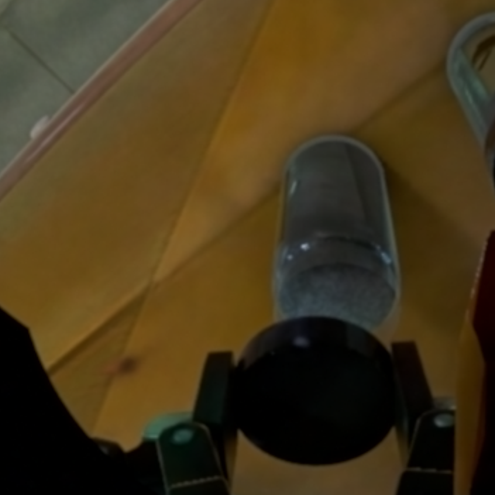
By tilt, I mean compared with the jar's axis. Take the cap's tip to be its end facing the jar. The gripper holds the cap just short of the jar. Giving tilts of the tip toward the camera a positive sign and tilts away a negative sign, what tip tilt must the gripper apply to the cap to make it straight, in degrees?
+3°

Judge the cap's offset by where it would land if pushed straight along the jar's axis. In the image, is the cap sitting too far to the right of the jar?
No

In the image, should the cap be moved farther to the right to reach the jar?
Yes

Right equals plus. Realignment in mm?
6.4 mm
